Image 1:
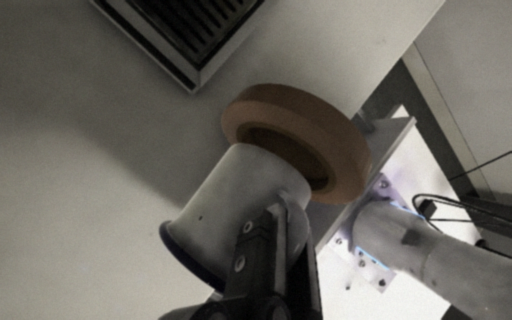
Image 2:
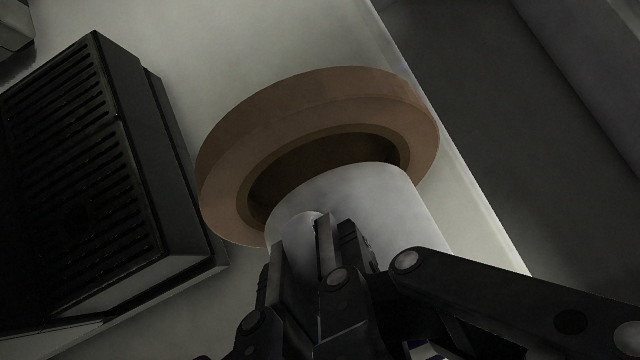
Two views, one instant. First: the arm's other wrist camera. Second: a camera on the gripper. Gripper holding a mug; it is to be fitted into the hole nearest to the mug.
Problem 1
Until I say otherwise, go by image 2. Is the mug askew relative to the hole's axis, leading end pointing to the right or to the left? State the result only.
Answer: left
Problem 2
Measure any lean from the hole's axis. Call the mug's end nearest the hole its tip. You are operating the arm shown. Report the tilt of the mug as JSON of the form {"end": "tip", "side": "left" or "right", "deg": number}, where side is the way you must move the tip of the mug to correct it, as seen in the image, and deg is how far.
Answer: {"end": "tip", "side": "right", "deg": 2}
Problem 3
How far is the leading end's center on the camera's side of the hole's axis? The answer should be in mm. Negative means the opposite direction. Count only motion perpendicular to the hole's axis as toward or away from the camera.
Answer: -7.9
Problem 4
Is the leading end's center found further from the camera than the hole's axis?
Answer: yes
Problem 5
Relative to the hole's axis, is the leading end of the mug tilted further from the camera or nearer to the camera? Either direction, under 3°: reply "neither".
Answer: neither
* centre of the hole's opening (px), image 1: (280, 162)
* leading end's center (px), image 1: (270, 170)
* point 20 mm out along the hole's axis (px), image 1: (268, 181)
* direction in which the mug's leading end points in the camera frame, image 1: [0.53, -0.79, 0.32]
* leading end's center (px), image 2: (336, 206)
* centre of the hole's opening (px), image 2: (326, 187)
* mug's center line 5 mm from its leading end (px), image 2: (339, 214)
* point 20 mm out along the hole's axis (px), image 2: (338, 219)
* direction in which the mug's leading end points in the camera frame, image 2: [-0.34, -0.78, 0.52]
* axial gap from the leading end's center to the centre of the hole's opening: 8.7 mm
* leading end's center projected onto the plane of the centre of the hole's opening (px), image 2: (330, 193)
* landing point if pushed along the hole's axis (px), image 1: (275, 162)
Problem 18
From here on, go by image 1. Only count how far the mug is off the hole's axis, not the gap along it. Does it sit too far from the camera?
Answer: Yes.
